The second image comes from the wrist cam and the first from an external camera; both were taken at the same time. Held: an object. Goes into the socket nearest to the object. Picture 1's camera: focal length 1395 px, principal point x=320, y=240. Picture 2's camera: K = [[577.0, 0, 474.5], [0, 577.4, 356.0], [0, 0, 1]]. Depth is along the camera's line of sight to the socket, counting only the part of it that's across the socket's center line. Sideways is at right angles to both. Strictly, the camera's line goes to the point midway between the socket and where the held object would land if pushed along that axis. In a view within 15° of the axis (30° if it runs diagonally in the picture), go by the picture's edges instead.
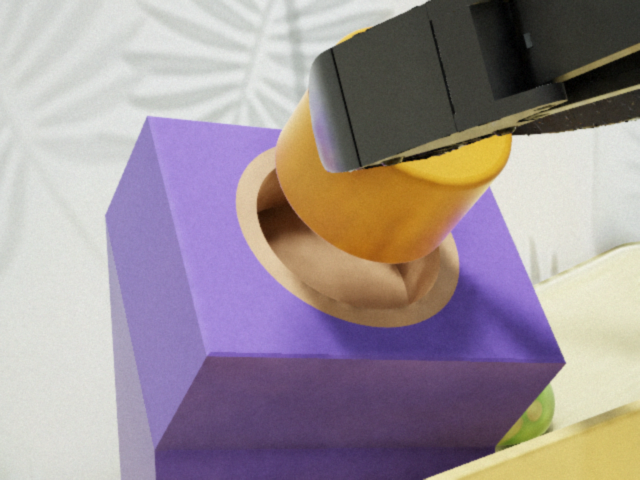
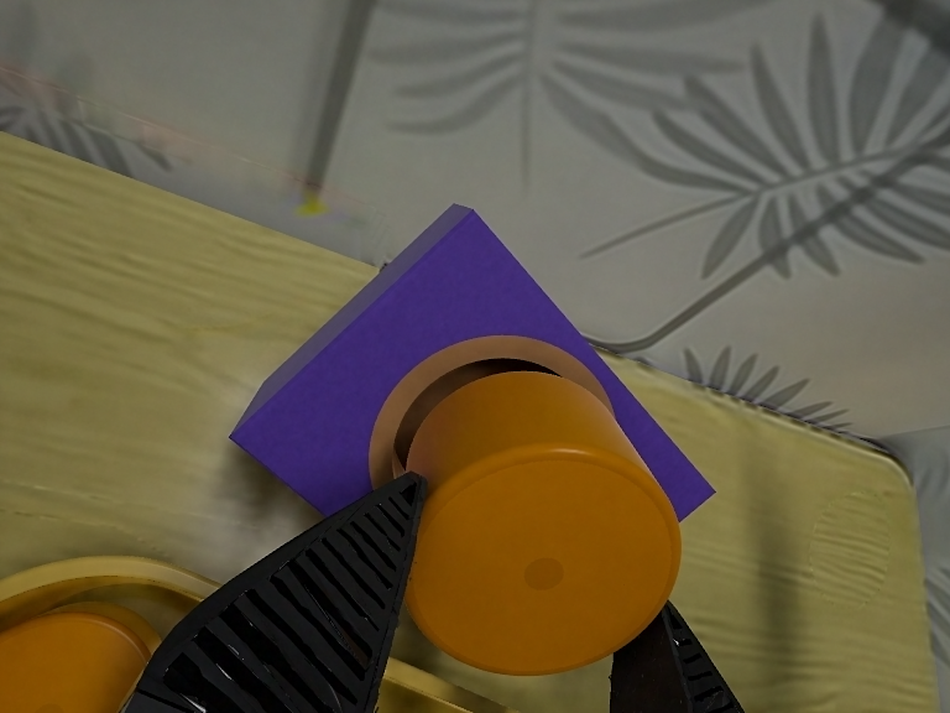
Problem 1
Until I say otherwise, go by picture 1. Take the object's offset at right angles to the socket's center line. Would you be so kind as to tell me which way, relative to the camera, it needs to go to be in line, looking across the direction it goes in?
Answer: Toward the camera
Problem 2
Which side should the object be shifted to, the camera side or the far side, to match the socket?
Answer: The camera side, 2.3 mm.
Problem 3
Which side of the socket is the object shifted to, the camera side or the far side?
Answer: The far side, 2.3 mm.
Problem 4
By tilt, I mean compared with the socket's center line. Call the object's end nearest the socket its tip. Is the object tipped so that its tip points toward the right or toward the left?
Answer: Its tip points toward the left.
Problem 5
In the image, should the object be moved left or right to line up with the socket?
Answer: Right
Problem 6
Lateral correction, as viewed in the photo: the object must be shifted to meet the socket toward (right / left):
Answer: Right
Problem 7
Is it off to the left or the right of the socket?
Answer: left
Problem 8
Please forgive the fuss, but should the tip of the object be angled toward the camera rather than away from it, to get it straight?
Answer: Yes
